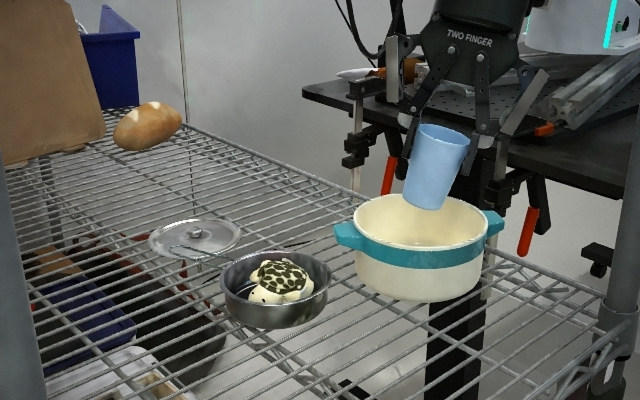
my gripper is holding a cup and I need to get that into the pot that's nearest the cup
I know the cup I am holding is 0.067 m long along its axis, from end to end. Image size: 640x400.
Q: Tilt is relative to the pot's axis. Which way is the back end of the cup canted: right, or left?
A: It's canted right.
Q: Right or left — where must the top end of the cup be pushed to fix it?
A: It must be pushed to the left.
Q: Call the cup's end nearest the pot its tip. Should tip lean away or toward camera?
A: away
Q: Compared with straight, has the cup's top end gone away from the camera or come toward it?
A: Away
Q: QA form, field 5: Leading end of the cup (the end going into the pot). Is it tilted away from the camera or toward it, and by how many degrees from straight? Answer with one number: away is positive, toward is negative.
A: -2°
